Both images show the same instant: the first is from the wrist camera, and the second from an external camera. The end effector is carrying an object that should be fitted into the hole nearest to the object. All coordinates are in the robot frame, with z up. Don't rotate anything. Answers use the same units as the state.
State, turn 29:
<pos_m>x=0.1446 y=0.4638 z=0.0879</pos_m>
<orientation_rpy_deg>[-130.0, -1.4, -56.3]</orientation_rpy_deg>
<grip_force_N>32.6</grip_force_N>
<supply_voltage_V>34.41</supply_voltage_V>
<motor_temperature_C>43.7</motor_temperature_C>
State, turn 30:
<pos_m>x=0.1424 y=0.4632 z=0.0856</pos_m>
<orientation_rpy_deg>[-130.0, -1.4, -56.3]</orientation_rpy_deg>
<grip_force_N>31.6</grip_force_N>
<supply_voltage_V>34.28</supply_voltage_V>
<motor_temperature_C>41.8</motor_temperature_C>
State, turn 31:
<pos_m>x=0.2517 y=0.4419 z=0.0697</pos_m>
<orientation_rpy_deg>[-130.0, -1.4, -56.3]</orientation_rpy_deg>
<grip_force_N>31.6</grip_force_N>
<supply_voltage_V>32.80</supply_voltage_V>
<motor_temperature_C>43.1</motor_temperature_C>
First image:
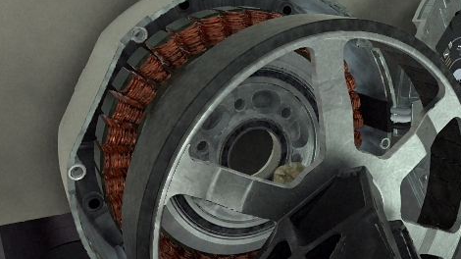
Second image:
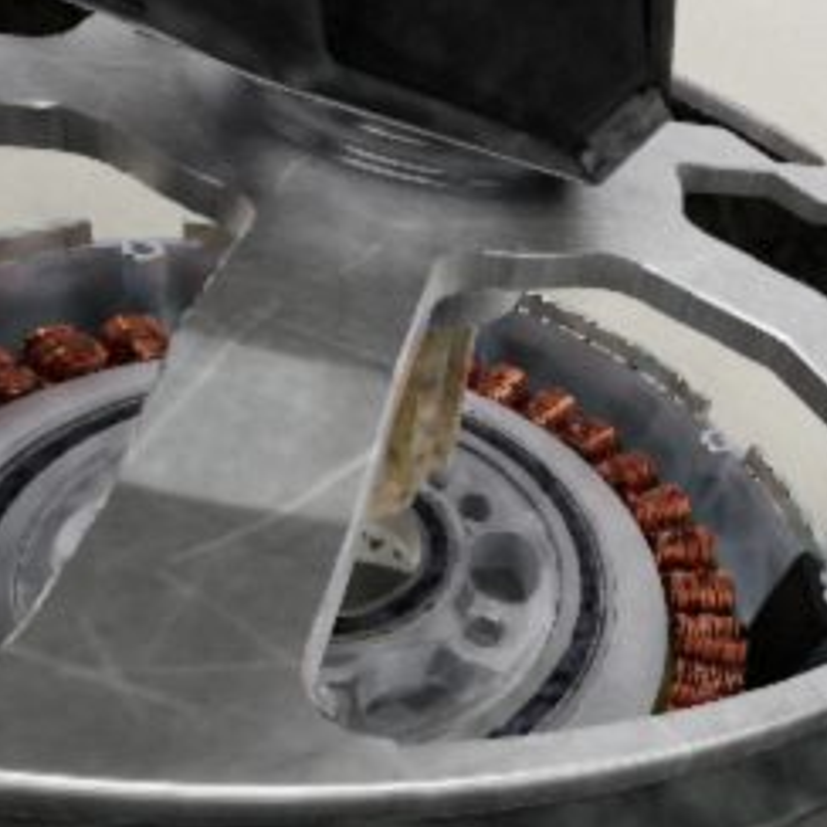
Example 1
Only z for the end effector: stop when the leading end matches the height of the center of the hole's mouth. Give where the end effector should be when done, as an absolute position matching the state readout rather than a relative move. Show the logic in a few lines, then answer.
Now at x=0.2517 y=0.4419 z=0.0697
Move by x=0.0000 y=0.0000 z=-0.0095
x: 0.2517 + 0.0000 = 0.2517
y: 0.4419 + 0.0000 = 0.4419
z: 0.0697 - 0.0095 = 0.0602
Answer: x=0.2517 y=0.4419 z=0.0602

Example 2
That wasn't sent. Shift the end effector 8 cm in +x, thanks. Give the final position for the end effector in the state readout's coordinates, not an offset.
x=0.3317 y=0.4419 z=0.0697
